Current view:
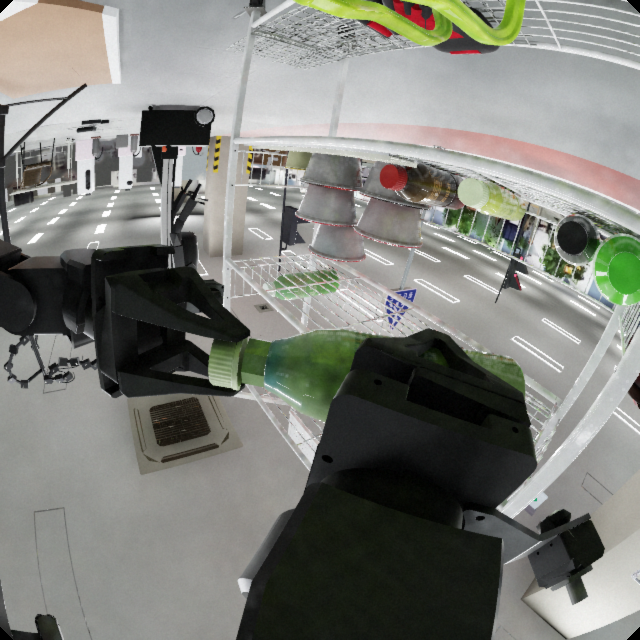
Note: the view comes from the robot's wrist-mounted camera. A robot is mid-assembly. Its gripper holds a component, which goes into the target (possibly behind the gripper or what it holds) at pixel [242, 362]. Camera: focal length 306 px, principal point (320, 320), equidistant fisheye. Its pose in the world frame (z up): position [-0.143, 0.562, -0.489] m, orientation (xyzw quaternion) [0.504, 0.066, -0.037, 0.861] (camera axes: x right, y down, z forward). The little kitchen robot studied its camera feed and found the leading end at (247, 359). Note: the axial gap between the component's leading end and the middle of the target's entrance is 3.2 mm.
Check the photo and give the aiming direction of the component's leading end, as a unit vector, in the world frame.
[-1.00, -0.08, 0.00]

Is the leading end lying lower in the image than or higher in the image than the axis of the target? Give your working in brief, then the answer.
Leading end at (247, 359), target at (242, 362)
Gap along the axis ≈ 3.2 mm
Pushed straight in, it lands at (242, 359)
Its miss has a component of 3.0 px toward the top of the picture
Scale that way ≈ 1.78 px/mm
Offset = 3.0 / 1.78 = 1.7 mm
So: Higher

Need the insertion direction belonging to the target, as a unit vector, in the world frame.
[-1.00, 0.00, 0.00]

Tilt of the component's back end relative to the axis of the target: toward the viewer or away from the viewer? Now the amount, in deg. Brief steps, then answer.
If it were straight, the component would be seen about 82° from end-on
It's seen about 78° from end-on
Its back end leans 82 - 78 = 4° toward the viewer, so its leading end points away from the viewer
So: 4 degrees toward

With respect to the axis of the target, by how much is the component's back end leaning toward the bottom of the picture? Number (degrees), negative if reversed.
3

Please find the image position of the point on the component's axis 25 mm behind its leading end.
(291, 368)

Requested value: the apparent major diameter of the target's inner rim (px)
50

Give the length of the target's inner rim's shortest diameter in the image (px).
8

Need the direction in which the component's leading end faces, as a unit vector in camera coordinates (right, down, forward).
[-0.99, -0.17, -0.01]
